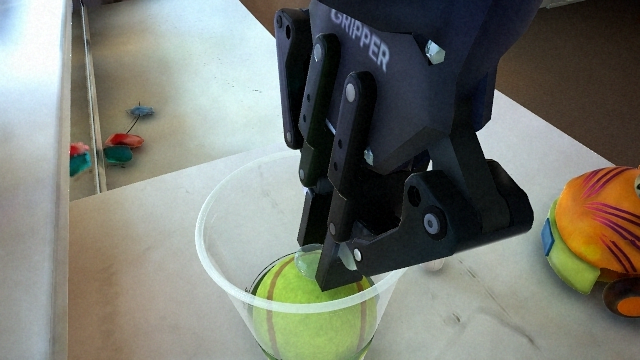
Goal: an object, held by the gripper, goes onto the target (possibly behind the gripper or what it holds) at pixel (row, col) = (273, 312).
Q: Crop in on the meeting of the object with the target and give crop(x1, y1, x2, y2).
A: crop(270, 230, 370, 330)
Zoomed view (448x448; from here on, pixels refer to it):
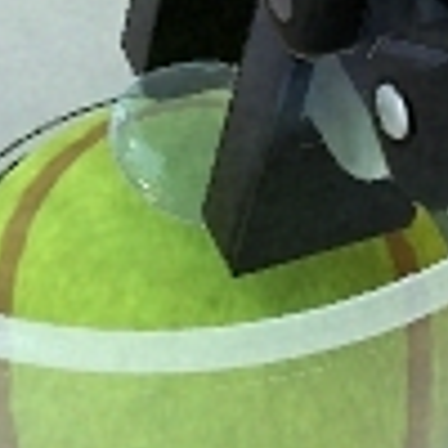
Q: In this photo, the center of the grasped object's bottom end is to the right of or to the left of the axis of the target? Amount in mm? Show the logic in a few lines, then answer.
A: Bottom at (200, 159), target at (188, 195)
Gap along the axis ≈ 6.2 mm
Pushed straight on, it lands at (203, 197)
Its miss has a component of 14.4 px to the right
Scale that way ≈ 9.35 px/mm
Offset = 14.4 / 9.35 = 1.5 mm
Answer: right, 1.5 mm
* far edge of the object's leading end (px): (195, 87)
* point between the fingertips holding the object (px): (261, 137)
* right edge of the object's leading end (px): (292, 170)
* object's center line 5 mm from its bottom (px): (212, 128)
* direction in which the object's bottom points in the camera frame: [-0.25, 0.75, 0.61]
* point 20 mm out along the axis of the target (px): (179, 68)
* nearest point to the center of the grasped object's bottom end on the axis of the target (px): (186, 157)
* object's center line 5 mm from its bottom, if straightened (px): (198, 128)
